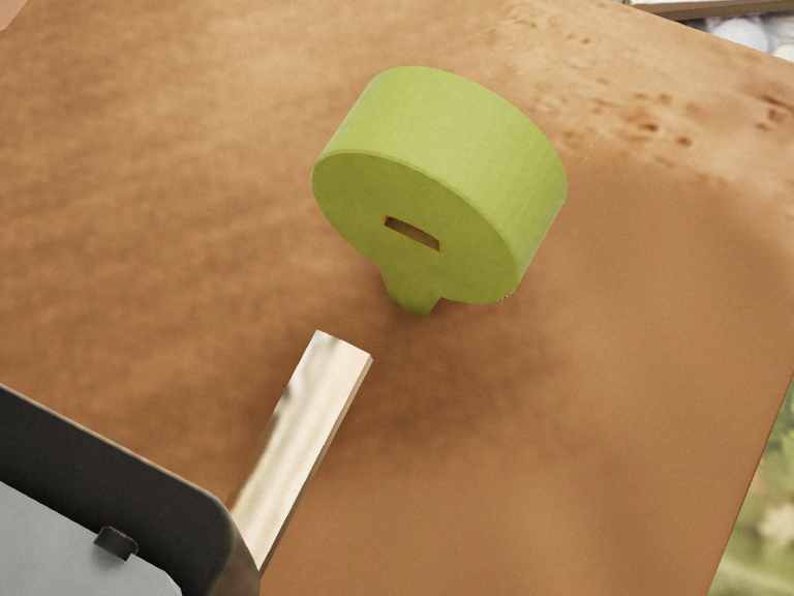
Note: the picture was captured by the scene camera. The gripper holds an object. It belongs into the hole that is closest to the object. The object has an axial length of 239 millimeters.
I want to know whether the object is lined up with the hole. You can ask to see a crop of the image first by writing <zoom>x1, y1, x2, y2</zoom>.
<zoom>60, 136, 520, 596</zoom>
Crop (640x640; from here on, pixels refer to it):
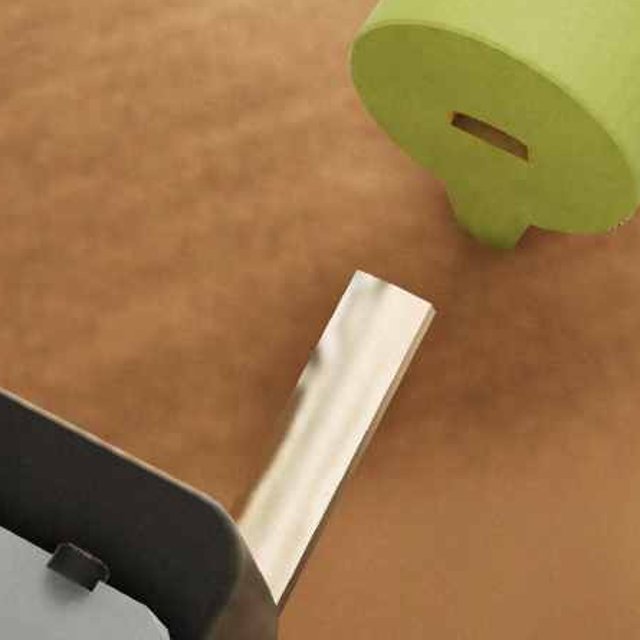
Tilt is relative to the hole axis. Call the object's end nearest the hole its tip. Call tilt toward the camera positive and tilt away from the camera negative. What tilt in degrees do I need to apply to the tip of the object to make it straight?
-9°
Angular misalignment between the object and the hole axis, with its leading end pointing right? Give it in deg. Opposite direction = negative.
-4
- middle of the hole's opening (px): (489, 134)
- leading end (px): (395, 289)
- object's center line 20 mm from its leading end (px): (332, 410)
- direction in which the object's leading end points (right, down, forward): [0.44, -0.86, 0.24]
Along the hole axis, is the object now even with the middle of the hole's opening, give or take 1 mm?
no
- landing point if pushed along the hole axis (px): (490, 134)
